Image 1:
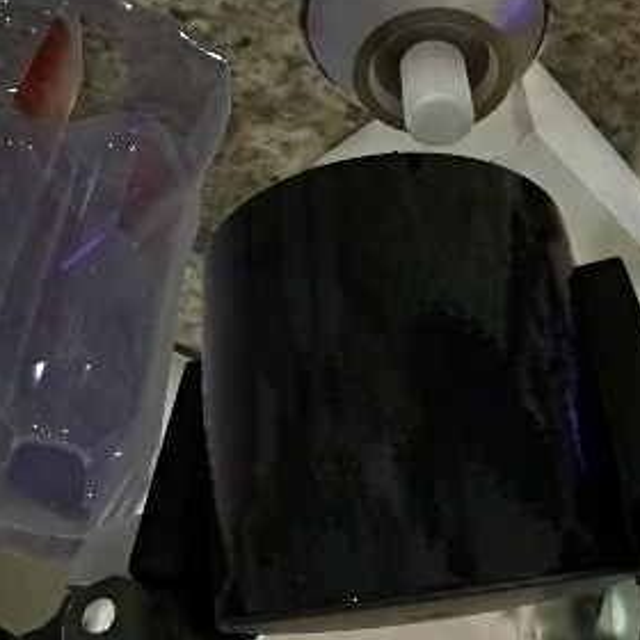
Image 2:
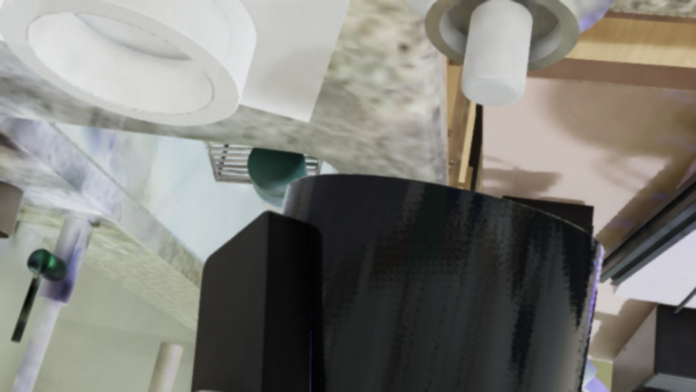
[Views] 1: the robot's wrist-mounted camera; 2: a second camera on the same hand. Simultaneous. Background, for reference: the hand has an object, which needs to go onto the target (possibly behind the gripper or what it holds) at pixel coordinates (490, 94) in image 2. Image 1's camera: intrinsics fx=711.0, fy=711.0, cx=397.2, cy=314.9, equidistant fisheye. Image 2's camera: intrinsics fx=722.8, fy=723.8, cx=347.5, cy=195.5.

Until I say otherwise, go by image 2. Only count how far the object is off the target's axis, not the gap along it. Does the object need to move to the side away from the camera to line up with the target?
Yes

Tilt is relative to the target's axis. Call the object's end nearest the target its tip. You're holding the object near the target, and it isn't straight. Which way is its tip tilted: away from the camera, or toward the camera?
toward

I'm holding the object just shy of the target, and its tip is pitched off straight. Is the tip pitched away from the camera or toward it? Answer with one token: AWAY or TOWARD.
TOWARD

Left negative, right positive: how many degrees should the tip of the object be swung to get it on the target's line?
-2°

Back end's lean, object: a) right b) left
b

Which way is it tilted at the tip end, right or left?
right

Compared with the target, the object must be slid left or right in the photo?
Right
